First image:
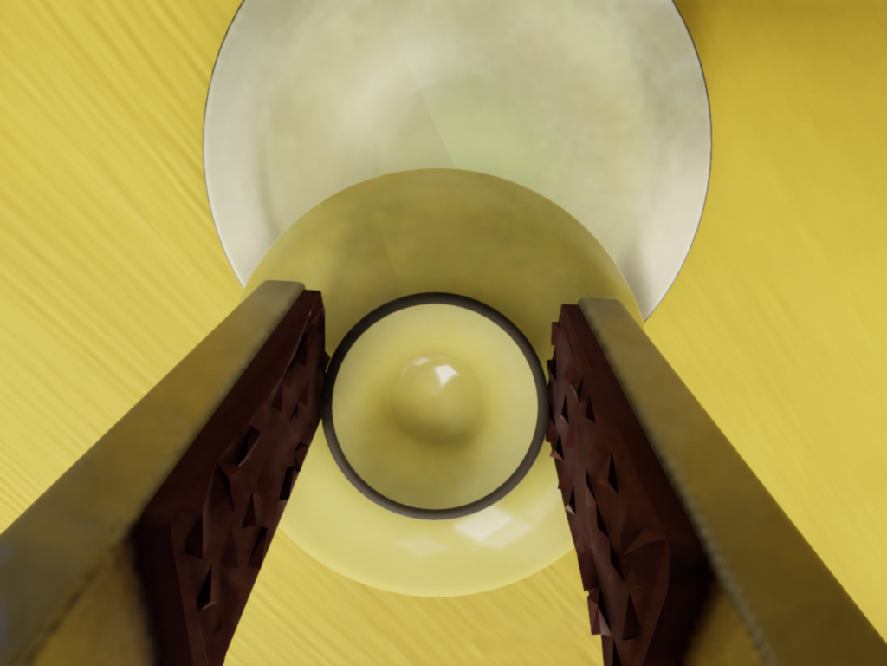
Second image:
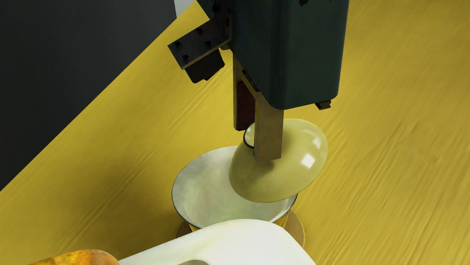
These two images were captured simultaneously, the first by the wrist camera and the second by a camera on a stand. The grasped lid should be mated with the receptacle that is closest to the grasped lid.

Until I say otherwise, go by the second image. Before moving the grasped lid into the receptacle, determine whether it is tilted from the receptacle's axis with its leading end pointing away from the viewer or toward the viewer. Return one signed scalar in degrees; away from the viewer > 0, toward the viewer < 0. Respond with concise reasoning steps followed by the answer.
Leading end at (277, 160)
10 mm back along its center line: (272, 151)
If it were straight, that would be at (277, 149)
The difference has a component of 0.8 px toward the viewer
At about 0.94 px/mm, that's 0.8 / 0.94 = 0.9 mm
Its rear end leans asin(0.9 / 10) = 5° that way, so its leading end points away from the viewer
Answer: 5
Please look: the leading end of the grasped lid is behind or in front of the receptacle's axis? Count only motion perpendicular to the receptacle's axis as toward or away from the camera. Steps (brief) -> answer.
Leading end at (277, 160), receptacle at (235, 187)
Gap along the axis ≈ 12.8 mm
Pushed straight in, it lands at (279, 174)
Its miss has a component of 8.8 px away from the viewer
Scale that way ≈ 0.96 px/mm
Offset = 8.8 / 0.96 = 9.2 mm
Answer: Behind
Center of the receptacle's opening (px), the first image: (454, 182)
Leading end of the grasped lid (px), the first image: (437, 382)
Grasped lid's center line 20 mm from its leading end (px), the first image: (436, 395)
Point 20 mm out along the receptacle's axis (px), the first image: (453, 191)
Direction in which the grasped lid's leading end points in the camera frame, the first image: [0.00, -0.01, 1.00]
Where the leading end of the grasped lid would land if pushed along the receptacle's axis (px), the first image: (439, 355)
